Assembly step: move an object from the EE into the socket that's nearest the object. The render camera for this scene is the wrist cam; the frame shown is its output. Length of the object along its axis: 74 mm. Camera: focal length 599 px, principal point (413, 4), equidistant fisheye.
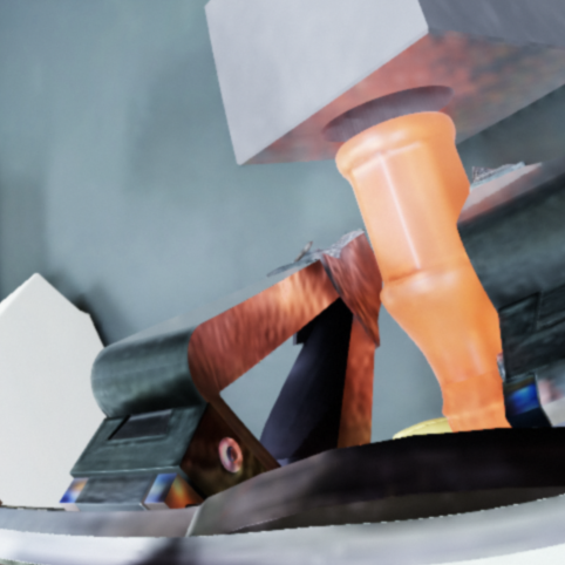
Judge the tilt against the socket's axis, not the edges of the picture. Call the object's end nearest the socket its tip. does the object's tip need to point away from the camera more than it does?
no
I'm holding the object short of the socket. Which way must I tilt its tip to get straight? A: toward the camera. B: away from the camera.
A
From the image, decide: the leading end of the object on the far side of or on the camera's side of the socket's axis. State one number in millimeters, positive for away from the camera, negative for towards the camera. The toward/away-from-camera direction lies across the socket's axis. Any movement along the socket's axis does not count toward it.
13.6
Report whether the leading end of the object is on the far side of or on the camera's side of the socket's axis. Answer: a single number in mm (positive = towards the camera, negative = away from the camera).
-13.6
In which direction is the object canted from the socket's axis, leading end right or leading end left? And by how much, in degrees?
Left, 1 degree
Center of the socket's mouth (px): (387, 116)
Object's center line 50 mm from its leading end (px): (463, 330)
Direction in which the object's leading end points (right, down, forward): [-0.33, -0.82, 0.47]
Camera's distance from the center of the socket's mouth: 13.5 cm
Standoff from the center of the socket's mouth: 1.4 mm
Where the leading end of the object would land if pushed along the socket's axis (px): (390, 131)
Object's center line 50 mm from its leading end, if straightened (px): (459, 330)
